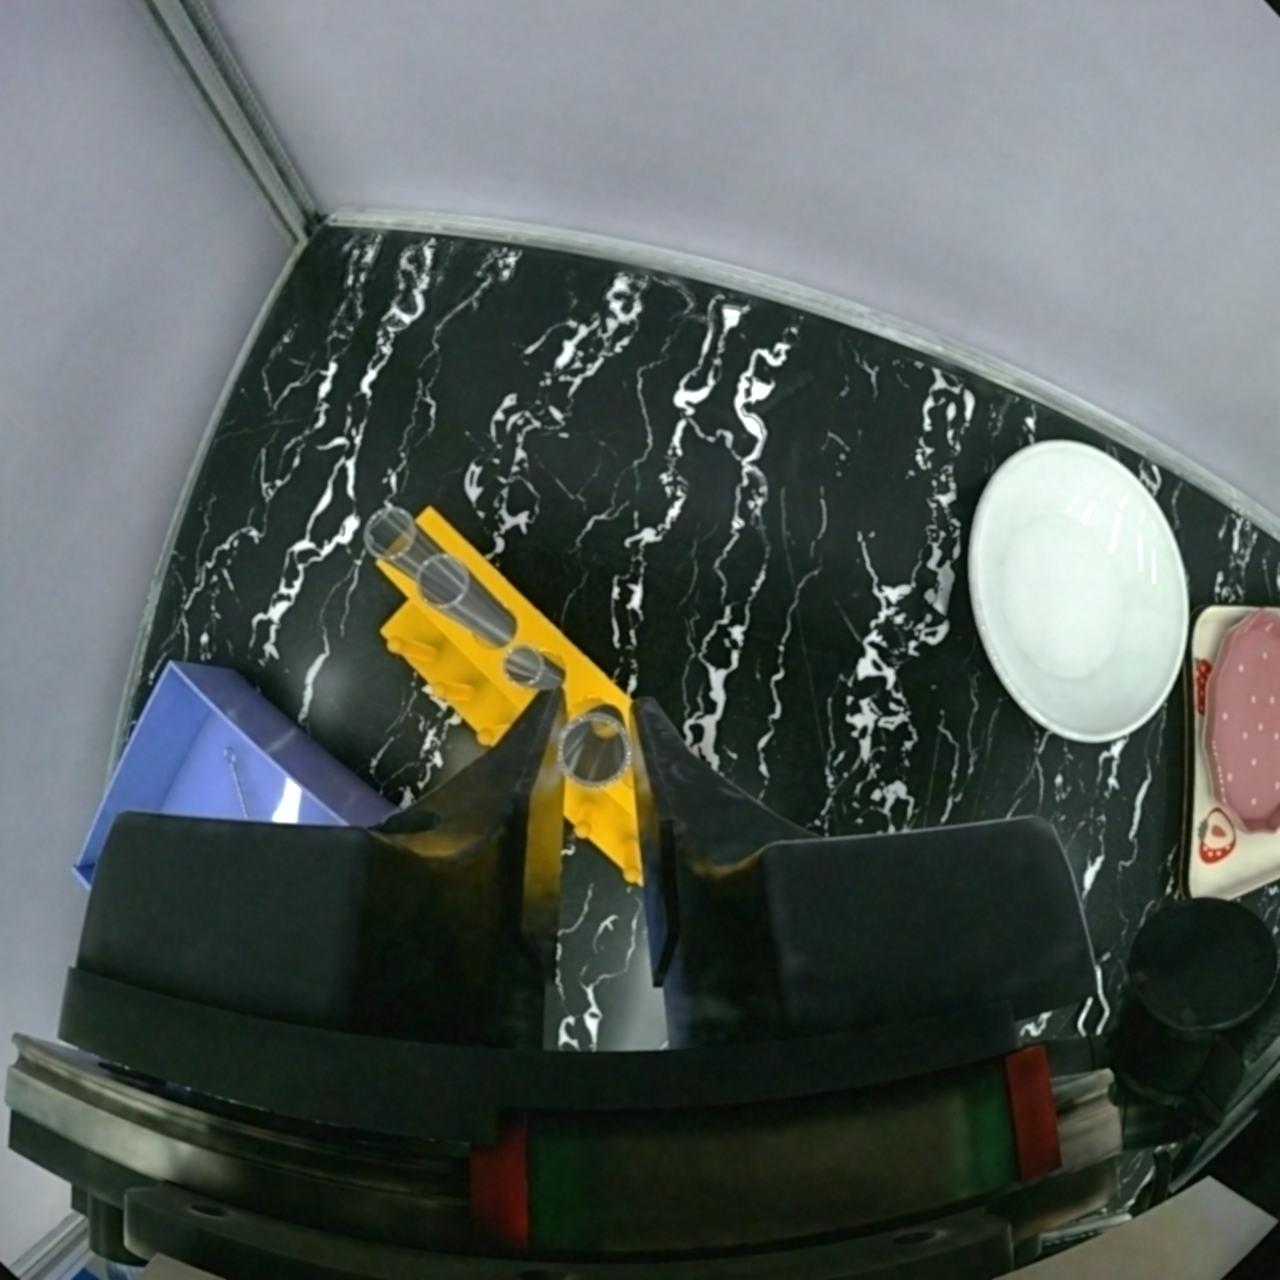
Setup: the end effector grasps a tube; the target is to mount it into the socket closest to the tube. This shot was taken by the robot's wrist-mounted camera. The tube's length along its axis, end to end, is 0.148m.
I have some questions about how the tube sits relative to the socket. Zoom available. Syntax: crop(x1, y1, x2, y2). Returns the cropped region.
crop(540, 670, 660, 790)
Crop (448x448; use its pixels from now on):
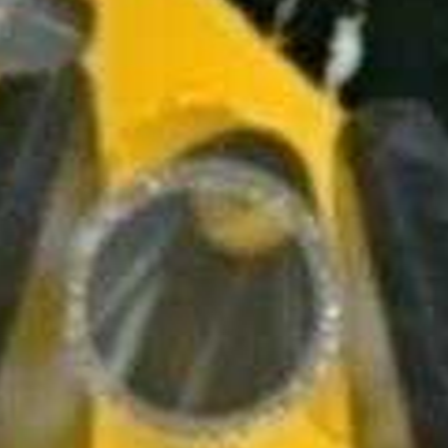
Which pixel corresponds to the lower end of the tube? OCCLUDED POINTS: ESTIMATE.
(248, 189)
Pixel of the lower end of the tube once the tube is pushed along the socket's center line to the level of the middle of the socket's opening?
(250, 185)
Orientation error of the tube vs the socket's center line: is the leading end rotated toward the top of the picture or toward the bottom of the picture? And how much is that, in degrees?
Up, 1°
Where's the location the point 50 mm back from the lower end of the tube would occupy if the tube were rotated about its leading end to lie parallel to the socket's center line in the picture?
(240, 201)
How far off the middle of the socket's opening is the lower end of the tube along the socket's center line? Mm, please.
Unclear when looking along the axis: probably 12 to 44 mm. A look from the side would help.
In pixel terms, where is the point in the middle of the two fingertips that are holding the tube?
(207, 70)
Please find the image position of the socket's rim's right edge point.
(286, 189)
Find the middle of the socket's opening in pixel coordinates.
(195, 189)
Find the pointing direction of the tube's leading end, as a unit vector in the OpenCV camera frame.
[-0.03, 0.08, 1.00]
